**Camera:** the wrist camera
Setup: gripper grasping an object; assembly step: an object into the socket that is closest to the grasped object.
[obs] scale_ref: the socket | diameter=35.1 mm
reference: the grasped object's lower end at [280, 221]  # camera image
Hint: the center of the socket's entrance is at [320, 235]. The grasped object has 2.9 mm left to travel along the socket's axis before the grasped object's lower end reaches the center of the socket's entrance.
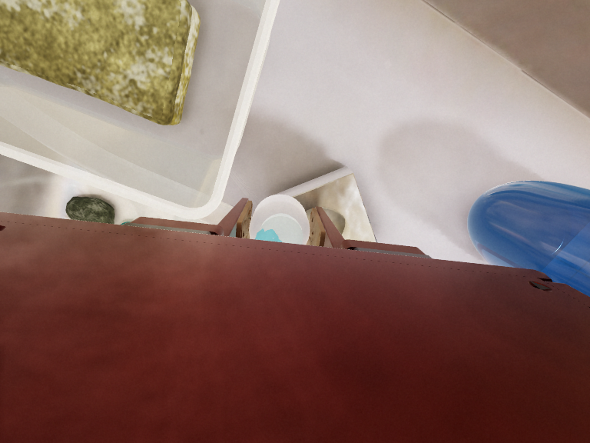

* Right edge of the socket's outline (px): [350, 237]
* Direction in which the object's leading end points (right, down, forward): [-0.04, -0.24, 0.97]
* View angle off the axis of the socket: 22°
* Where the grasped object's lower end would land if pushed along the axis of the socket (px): [280, 219]

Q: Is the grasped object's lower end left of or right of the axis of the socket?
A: Left

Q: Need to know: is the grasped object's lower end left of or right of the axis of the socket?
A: Left

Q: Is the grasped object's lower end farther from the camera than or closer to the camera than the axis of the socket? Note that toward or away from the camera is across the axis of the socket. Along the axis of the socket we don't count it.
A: Closer

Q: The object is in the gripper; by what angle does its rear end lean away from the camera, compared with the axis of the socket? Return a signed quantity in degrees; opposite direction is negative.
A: -5

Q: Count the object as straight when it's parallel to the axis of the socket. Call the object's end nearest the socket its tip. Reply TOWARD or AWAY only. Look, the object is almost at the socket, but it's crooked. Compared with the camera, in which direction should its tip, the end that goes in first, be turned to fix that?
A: TOWARD
